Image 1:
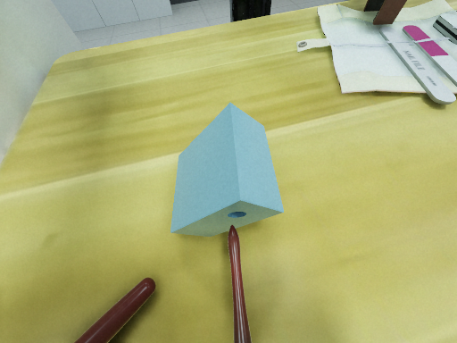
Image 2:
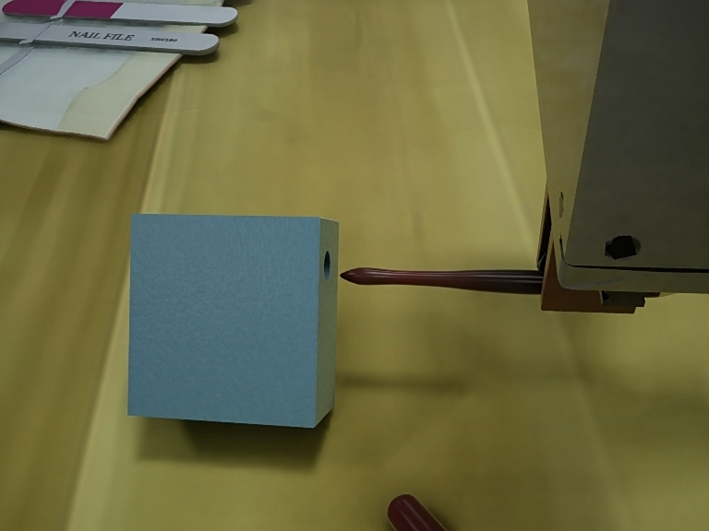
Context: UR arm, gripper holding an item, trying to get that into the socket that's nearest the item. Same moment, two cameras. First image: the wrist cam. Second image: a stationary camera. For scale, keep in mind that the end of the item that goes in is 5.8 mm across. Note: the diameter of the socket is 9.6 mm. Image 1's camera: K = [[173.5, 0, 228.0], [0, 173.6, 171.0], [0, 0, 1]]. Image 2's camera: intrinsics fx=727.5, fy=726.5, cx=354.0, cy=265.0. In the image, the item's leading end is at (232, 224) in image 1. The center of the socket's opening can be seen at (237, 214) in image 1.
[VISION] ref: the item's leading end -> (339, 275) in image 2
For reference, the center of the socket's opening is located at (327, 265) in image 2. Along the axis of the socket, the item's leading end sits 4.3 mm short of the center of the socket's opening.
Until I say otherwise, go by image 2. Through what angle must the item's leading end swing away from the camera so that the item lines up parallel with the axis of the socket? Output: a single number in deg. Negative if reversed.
2

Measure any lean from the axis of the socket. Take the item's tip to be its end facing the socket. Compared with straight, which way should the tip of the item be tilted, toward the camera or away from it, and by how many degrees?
Away from the camera, 2°

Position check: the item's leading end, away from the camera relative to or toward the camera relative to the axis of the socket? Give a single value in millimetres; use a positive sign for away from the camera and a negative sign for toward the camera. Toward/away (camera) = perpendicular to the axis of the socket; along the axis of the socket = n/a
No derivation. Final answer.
-0.9
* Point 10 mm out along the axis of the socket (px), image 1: (238, 235)
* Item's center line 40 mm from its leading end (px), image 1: (241, 330)
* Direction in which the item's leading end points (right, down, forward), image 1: [-0.08, -0.86, 0.50]
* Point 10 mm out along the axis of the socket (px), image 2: (357, 266)
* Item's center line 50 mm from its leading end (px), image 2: (497, 281)
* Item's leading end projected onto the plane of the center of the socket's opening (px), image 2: (326, 274)
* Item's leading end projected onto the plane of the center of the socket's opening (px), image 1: (231, 216)
